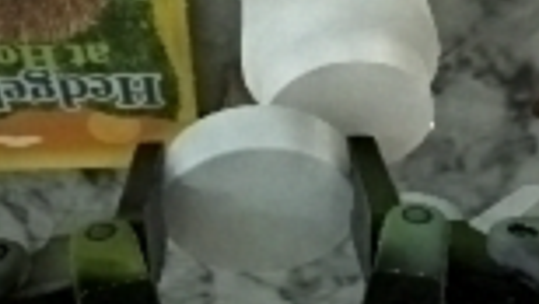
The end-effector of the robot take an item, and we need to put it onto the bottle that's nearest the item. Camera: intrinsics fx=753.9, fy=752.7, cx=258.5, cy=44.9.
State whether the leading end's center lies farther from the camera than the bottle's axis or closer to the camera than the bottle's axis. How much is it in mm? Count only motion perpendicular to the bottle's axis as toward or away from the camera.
10.8 mm farther
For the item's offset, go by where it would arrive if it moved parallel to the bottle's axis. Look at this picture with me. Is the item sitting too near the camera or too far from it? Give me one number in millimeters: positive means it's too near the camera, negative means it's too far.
-10.8 mm
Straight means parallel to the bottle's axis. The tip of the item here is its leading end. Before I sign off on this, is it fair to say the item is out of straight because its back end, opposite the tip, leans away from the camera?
No
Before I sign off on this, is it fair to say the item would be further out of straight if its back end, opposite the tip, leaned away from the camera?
No
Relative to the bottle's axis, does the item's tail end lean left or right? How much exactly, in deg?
1° right
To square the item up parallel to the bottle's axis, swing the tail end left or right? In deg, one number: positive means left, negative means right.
1
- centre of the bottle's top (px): [348, 121]
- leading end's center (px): [258, 173]
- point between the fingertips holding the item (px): [258, 168]
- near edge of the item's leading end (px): [248, 105]
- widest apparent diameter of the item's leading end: 191 px
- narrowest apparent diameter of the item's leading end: 127 px
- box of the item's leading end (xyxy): [162, 104, 353, 231]
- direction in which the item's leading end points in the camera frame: [-0.03, -0.63, 0.77]
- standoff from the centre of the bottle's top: 5.0 mm
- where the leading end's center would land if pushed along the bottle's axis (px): [258, 157]
